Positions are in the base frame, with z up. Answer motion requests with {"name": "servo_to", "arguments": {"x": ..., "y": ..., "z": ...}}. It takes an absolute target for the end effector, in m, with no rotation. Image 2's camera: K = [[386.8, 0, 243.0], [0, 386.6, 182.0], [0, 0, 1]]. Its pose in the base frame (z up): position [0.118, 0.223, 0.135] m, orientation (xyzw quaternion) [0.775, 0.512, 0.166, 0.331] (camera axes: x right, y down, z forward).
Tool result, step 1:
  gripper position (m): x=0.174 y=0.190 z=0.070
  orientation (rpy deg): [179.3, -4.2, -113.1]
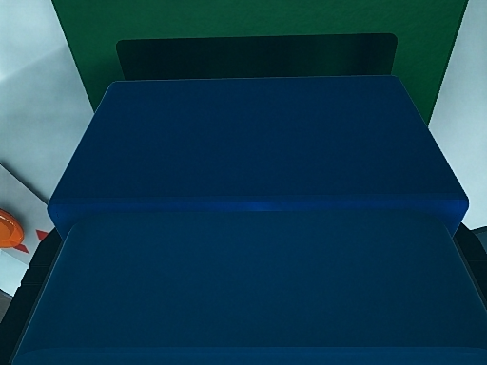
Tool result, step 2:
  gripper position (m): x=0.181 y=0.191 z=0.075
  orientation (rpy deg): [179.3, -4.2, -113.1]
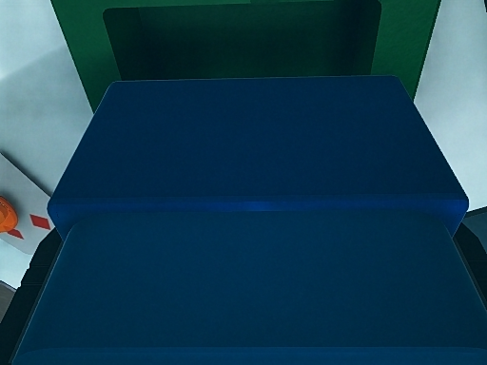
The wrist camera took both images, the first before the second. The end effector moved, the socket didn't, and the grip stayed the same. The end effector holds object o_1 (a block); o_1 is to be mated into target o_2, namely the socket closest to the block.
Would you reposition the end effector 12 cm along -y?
{"name": "servo_to", "arguments": {"x": 0.181, "y": 0.071, "z": 0.075}}
